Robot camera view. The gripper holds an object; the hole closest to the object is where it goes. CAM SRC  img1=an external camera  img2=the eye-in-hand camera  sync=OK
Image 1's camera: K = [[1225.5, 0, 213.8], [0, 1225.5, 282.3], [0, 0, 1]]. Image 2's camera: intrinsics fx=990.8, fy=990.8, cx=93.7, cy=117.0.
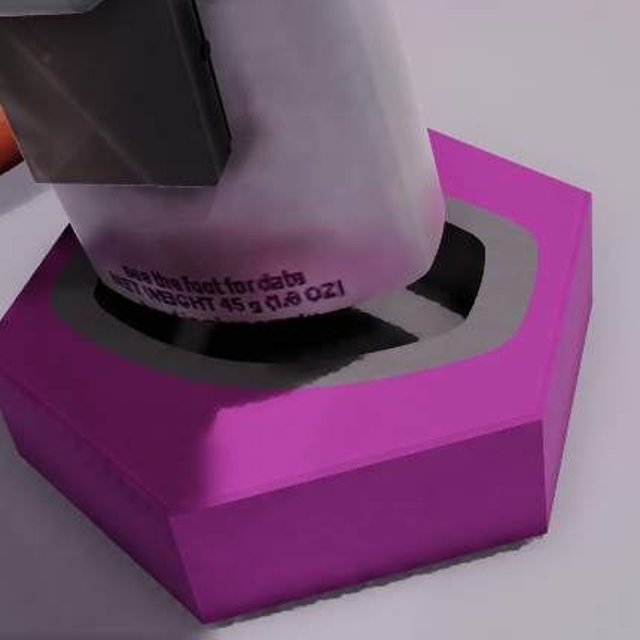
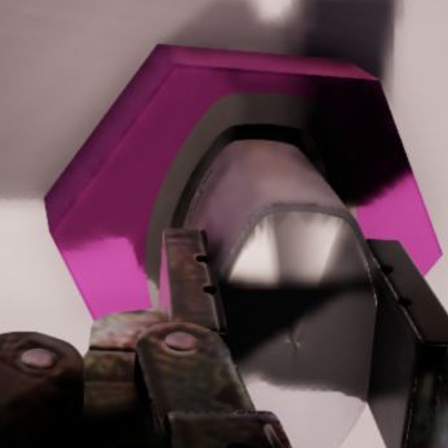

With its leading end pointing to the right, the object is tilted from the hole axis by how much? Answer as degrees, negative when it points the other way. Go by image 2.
7

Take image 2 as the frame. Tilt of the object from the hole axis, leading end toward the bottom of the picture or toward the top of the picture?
Down

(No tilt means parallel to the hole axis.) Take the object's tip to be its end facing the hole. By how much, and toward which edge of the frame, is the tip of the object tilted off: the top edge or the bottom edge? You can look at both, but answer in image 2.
5° toward the bottom edge

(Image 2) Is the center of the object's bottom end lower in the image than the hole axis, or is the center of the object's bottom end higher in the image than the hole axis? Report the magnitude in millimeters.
1.1 mm higher

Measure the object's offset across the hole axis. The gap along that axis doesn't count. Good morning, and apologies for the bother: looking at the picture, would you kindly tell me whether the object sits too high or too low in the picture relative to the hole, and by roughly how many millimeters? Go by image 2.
Too high, by 1.1 mm

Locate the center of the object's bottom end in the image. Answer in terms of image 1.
(265, 238)

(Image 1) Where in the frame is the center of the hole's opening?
(284, 269)

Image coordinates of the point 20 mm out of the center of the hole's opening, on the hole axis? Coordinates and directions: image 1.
(258, 144)

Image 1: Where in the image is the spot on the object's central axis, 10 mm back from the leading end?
(242, 181)

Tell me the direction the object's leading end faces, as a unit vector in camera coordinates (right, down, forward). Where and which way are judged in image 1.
[0.31, 0.68, 0.66]

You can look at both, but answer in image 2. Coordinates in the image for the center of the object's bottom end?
(252, 252)

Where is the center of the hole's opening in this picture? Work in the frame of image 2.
(251, 244)

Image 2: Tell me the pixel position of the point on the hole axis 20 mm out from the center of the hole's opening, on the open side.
(279, 285)

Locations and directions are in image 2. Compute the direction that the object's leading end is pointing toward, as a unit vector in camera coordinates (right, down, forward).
[0.02, -0.18, 0.98]

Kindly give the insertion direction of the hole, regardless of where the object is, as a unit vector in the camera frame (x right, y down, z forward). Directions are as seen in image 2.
[-0.10, -0.27, 0.96]

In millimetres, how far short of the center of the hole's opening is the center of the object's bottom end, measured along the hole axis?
6.6 mm

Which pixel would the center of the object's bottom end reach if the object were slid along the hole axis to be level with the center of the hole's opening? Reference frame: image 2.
(244, 239)

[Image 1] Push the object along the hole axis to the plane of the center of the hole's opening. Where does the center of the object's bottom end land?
(273, 277)

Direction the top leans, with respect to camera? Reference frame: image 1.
Toward the camera.
